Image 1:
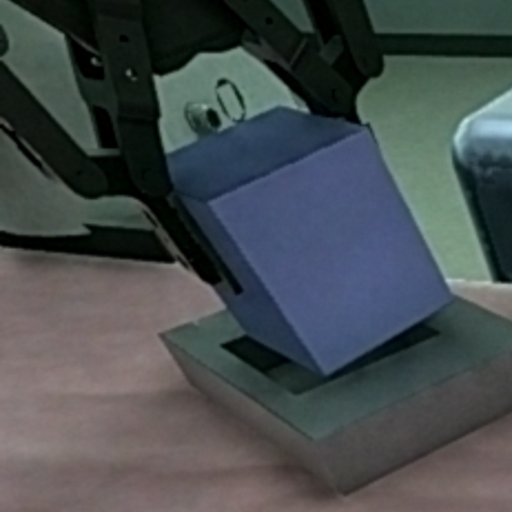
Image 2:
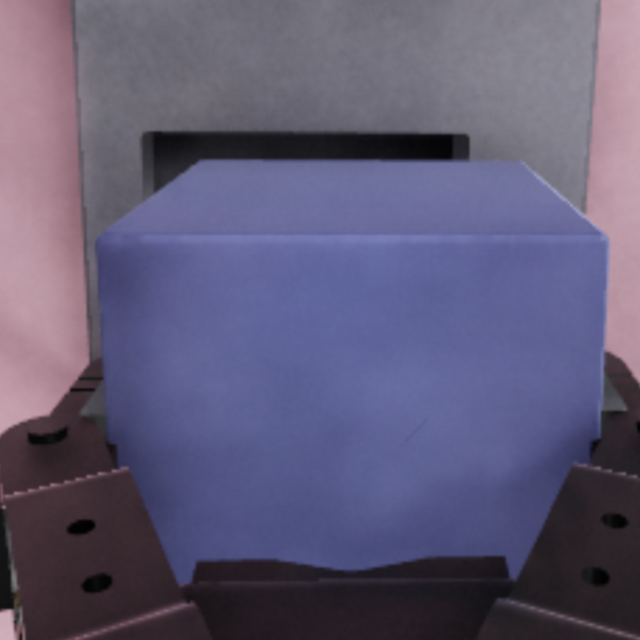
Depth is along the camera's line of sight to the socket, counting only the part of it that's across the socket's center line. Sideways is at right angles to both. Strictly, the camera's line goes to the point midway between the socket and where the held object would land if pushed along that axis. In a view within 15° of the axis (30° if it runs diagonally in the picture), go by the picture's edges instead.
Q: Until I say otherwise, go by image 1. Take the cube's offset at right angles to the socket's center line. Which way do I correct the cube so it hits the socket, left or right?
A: left

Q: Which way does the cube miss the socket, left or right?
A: right

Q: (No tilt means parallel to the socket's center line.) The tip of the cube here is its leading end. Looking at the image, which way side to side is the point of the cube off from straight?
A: Right

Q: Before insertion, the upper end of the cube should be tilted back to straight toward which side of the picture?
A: Right

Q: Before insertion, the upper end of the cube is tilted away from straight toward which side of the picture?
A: Left
